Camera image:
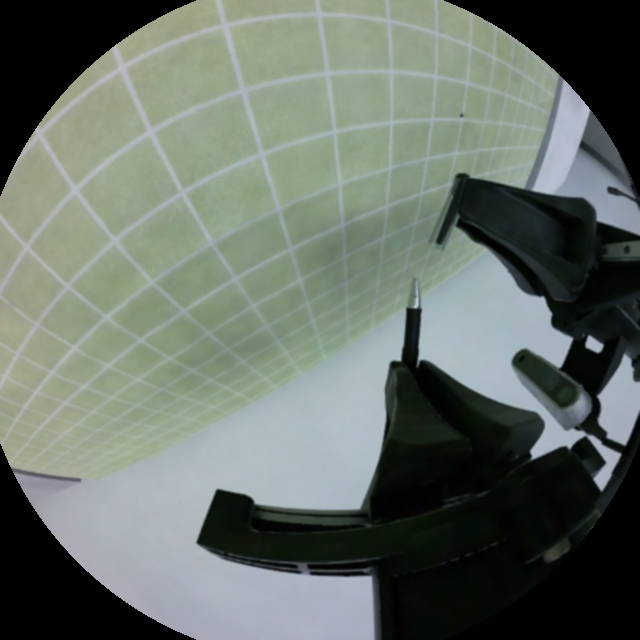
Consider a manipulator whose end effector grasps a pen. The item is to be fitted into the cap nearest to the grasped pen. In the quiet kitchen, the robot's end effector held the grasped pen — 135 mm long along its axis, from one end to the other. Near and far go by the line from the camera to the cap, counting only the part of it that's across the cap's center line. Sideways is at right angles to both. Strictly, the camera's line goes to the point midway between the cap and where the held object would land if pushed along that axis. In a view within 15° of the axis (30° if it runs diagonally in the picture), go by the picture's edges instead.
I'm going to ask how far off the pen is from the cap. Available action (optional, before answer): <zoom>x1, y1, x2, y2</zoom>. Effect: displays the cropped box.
<zoom>300, 220, 450, 370</zoom>
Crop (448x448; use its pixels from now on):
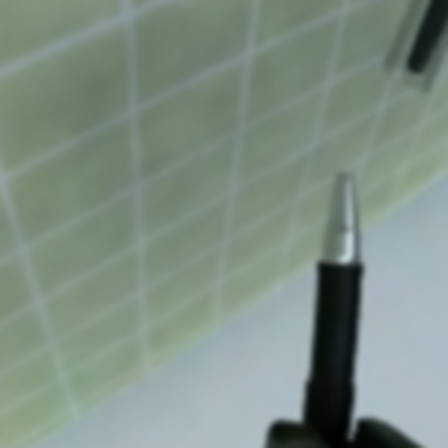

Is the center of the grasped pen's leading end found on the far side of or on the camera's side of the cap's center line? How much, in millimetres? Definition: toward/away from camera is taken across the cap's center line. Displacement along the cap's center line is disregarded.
Can't tell exactly from this view: somewhere between 5 mm to the camera's side and 6 mm to the far side. I'd look again from closer, or from another side.

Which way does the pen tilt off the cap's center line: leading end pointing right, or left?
left

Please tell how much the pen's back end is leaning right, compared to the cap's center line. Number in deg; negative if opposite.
25

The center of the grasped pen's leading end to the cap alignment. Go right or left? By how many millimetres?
right, 3 mm

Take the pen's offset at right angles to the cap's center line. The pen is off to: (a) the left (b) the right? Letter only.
a

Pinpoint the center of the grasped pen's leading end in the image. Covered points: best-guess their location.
(344, 172)

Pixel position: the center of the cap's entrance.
(405, 79)

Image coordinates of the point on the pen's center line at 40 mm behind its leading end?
(329, 401)

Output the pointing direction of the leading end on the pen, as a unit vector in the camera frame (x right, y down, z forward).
[0.02, -0.99, -0.14]

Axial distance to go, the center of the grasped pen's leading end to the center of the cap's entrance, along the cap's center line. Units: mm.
19 mm

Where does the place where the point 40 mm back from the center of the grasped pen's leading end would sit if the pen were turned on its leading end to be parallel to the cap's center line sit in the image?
(238, 372)

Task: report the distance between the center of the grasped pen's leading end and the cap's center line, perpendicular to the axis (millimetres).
4 mm
